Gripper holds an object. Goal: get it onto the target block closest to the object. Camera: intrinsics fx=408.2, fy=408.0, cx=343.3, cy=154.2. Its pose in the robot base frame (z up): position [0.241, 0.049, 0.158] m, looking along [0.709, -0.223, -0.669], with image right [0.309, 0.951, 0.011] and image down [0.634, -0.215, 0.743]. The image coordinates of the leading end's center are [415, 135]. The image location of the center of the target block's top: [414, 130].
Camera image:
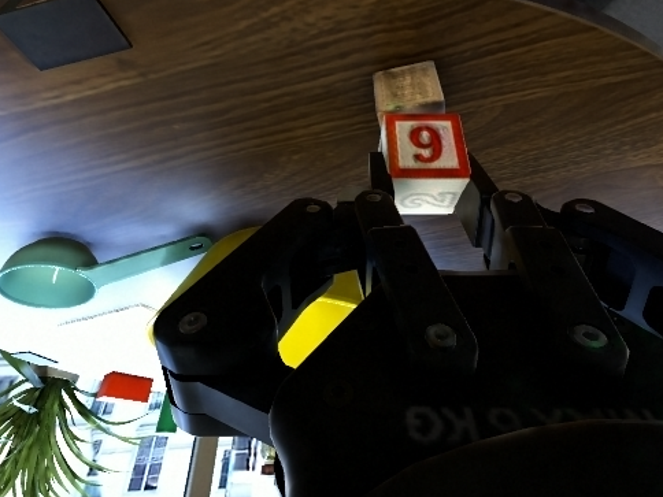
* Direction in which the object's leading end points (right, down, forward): [0.00, -0.84, 0.54]
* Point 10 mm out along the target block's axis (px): [417, 146]
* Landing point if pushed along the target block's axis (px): [413, 123]
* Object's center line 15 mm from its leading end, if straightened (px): [420, 162]
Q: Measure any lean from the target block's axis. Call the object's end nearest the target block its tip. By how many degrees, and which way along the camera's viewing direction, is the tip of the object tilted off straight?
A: 9° toward the camera
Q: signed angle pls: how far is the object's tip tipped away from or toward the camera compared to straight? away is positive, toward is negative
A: -9°
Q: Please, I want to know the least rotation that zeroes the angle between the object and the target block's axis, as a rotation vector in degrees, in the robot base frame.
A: [-3, -9, 0]
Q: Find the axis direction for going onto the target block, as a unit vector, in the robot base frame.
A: [0.00, 0.00, -1.00]
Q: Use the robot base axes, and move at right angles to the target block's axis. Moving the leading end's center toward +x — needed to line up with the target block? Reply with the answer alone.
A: Yes
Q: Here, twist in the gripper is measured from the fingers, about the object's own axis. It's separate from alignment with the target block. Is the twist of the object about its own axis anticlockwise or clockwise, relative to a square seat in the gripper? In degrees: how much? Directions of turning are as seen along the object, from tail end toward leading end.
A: 1 deg clockwise
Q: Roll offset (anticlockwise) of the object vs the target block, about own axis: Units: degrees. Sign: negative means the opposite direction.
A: -16
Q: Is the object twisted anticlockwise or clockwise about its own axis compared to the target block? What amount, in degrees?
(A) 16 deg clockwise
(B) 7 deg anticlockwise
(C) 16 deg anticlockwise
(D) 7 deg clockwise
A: A
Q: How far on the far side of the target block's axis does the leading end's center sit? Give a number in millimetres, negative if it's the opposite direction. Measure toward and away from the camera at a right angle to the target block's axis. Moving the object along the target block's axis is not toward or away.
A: -4
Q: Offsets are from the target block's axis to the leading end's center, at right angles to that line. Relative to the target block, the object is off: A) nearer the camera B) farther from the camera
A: A
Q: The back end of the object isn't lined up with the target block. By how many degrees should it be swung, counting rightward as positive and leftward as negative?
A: +3°
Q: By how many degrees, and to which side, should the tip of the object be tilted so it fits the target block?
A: 3° to the left
